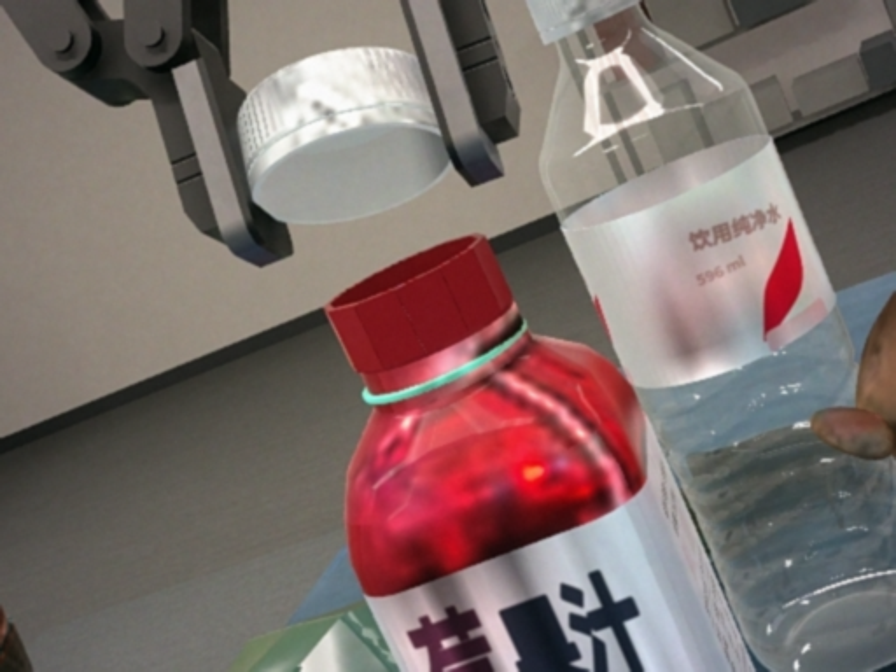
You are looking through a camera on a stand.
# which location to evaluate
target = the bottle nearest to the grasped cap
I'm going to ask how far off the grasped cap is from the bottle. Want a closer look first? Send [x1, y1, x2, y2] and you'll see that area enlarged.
[180, 0, 520, 340]
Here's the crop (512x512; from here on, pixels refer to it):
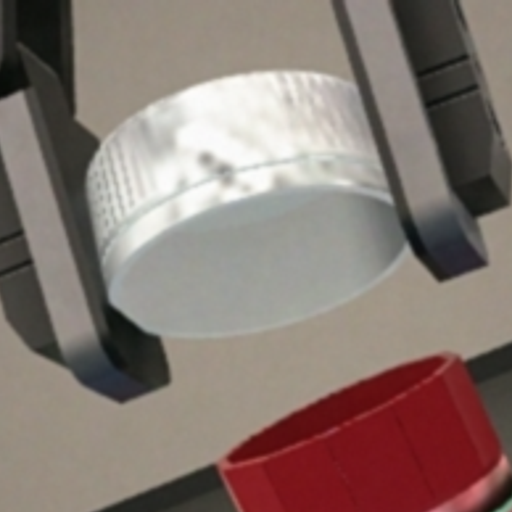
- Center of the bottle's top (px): (336, 409)
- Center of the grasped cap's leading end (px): (265, 266)
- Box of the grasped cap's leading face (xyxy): [109, 184, 418, 338]
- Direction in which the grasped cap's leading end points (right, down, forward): [0.26, 0.92, -0.30]
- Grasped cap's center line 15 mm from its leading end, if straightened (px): (213, 156)
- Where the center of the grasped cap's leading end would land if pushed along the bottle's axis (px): (333, 410)
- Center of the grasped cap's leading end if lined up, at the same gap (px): (268, 264)
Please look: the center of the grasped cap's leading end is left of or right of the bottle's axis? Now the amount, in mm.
Left, 0.4 mm
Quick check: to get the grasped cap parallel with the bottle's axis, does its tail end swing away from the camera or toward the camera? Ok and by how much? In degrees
Toward, 28.1 degrees
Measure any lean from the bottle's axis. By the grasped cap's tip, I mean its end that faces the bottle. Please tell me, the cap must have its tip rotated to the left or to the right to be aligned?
To the right.
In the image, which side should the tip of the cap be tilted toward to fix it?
Right
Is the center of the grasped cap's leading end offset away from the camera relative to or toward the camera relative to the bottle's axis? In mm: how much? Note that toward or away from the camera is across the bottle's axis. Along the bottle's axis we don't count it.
Can't tell exactly from this view: somewhere between 8.0 mm toward and 3.0 mm away. A closer look or another angle would help.
